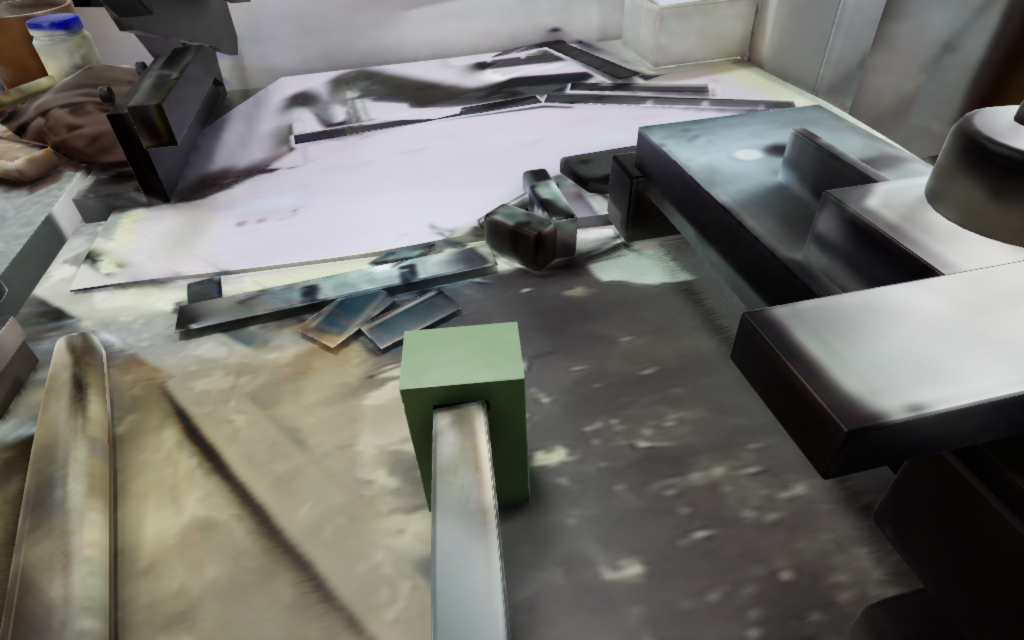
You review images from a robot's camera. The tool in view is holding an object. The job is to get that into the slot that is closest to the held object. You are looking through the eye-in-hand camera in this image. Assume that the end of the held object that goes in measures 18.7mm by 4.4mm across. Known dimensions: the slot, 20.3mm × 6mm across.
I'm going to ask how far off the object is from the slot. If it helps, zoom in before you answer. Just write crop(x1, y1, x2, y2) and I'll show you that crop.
crop(340, 340, 560, 560)
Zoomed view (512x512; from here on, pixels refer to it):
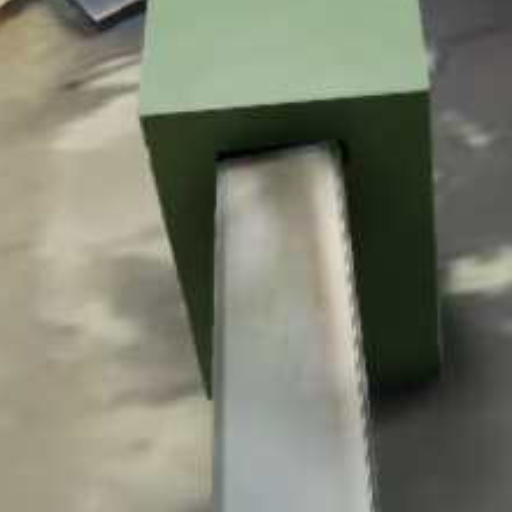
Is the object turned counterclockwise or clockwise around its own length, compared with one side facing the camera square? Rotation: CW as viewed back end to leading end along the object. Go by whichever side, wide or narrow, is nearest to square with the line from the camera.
Counterclockwise
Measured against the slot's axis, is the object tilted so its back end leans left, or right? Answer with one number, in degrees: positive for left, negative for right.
-1
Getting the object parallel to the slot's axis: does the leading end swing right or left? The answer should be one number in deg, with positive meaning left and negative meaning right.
-1
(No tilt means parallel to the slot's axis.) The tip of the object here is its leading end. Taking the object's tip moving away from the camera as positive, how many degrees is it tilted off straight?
-4°
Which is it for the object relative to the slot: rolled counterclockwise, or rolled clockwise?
Counterclockwise
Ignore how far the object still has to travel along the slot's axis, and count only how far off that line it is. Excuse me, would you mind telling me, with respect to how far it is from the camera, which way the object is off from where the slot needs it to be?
Too near the camera
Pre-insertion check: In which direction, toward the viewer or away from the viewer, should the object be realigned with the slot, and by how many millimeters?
Away from the viewer, 1.7 mm
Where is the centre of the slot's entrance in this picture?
[280, 159]
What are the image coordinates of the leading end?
[279, 159]
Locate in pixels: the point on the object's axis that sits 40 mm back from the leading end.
[290, 416]
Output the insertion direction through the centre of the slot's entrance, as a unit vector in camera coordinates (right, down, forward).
[-0.08, -0.63, 0.77]
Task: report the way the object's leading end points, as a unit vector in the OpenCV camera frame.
[-0.10, -0.69, 0.72]
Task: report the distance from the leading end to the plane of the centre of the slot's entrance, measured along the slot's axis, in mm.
1.5 mm
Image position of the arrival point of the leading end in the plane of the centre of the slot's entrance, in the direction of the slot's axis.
[279, 151]
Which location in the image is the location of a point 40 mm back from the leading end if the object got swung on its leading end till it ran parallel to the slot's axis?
[282, 403]
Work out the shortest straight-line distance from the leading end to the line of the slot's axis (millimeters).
1.7 mm
